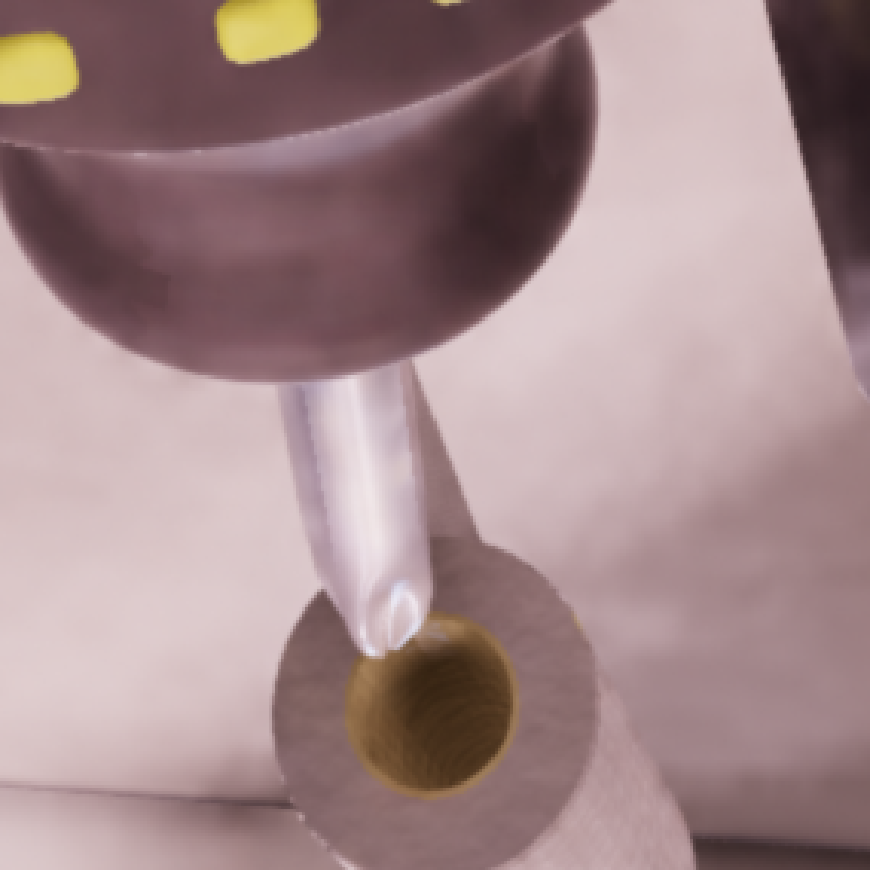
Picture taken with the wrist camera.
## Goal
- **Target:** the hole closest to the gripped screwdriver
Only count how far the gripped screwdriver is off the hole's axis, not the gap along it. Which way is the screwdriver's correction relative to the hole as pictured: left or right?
Right

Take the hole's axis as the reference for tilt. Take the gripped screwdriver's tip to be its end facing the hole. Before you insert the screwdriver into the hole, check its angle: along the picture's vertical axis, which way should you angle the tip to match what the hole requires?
Up

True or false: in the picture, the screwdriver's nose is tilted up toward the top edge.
False

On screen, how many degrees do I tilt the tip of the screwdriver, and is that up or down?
9.3°, up

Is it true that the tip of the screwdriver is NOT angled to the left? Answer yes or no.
no

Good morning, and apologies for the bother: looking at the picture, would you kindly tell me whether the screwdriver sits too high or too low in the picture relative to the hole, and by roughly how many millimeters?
Too high, by 1 mm

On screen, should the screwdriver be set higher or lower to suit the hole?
lower

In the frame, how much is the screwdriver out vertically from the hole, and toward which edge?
1 mm, toward the top edge
